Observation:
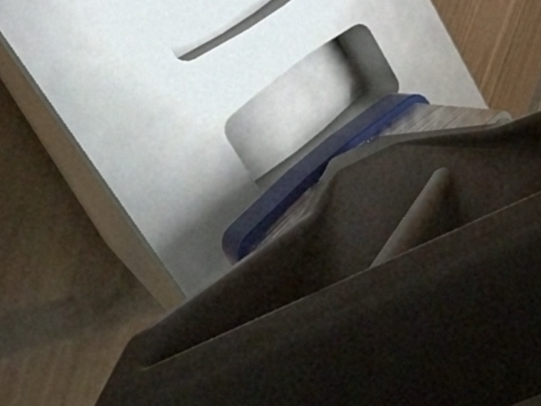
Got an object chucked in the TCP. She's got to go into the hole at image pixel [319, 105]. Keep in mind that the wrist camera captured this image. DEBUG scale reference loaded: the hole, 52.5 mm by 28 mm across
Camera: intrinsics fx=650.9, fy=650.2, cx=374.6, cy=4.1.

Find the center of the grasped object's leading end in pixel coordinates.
(337, 199)

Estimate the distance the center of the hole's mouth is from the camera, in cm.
18.5 cm

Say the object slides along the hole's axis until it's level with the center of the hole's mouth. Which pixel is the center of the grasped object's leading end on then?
(272, 178)

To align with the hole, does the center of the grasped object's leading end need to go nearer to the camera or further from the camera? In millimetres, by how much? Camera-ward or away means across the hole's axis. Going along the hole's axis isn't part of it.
Further, 9 mm

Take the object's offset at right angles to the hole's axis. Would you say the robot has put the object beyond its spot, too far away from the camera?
No

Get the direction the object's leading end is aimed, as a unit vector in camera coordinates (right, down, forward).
[-0.52, 0.08, 0.85]

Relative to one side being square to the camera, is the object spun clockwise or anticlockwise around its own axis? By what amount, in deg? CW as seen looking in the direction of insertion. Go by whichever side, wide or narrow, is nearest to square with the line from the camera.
Clockwise, 33.3°
